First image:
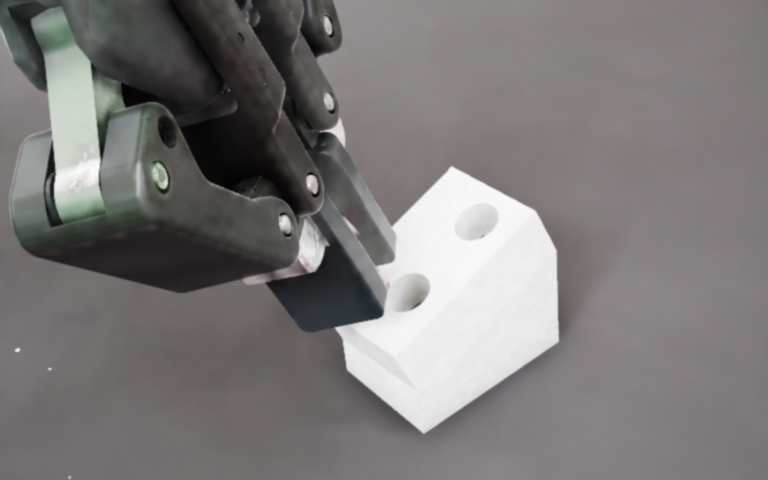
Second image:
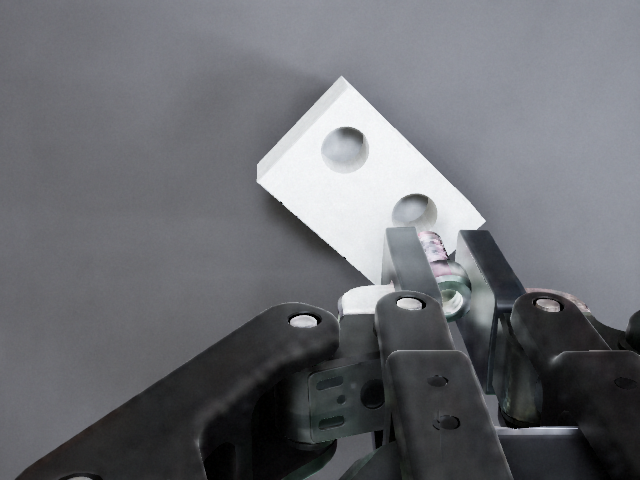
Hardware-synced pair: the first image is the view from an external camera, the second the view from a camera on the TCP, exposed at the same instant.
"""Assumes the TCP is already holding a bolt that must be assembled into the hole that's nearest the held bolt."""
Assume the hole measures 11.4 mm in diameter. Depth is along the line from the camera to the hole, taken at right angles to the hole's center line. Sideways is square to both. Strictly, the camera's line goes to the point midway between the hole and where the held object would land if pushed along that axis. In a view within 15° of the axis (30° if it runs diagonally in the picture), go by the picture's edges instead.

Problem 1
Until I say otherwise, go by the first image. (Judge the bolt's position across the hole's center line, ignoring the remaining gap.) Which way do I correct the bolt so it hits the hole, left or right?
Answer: right
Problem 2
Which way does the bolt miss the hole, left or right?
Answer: left
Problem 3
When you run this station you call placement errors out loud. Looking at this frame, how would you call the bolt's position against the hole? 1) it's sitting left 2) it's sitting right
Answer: 1
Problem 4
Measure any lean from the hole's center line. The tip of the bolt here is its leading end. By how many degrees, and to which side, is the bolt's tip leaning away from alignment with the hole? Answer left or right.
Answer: 7 degrees, right
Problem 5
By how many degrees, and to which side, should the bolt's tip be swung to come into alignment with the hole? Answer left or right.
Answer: 7 degrees, left
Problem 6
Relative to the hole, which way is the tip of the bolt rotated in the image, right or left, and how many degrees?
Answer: Right, 7 degrees
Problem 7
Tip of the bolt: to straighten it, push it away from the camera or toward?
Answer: Away
